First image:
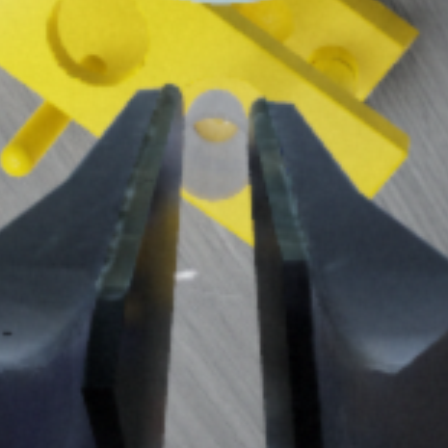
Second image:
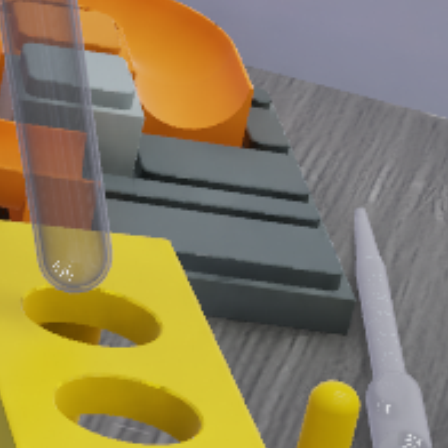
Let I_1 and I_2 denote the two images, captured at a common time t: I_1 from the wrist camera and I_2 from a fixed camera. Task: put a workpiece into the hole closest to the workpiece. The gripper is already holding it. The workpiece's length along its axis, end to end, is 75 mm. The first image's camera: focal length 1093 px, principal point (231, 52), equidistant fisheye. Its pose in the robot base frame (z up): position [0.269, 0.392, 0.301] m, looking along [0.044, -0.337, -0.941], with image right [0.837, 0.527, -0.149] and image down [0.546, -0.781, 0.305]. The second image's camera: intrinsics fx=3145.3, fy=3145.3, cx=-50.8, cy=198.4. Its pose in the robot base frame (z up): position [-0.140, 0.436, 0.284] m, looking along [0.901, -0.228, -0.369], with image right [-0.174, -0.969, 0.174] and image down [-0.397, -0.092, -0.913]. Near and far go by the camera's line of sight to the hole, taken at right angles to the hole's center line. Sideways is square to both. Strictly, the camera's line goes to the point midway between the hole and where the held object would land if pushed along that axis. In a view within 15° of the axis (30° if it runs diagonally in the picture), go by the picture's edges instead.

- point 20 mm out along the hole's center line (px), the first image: (205, 164)
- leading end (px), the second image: (79, 288)
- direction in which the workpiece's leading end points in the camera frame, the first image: [-0.01, -0.02, 1.00]
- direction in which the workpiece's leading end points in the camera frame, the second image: [0.15, 0.88, 0.45]
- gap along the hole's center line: 0.54 cm
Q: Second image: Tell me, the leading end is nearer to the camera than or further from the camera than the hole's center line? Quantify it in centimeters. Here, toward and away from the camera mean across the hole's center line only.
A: nearer, 0.34 cm
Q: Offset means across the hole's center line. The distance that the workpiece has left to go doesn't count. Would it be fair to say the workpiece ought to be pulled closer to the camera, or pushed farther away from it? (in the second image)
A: pushed
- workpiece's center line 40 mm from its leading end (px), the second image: (44, 51)
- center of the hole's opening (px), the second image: (91, 314)
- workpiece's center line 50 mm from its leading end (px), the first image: (214, 139)
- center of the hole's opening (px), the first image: (222, 125)
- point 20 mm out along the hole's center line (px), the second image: (116, 196)
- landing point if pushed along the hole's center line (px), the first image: (220, 106)
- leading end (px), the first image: (216, 116)
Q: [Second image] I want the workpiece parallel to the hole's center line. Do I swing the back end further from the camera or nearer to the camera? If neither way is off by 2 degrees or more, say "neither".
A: further
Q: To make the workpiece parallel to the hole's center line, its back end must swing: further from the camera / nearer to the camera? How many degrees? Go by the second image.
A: further, 8 degrees
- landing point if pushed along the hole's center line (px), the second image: (73, 319)
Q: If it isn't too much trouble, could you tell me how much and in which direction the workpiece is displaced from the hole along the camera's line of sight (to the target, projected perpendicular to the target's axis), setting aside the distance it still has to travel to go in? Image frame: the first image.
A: 3.9 mm toward the camera
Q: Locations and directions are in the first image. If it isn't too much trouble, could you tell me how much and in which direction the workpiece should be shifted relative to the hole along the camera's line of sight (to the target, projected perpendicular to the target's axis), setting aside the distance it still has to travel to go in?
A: 3.9 mm away from the camera
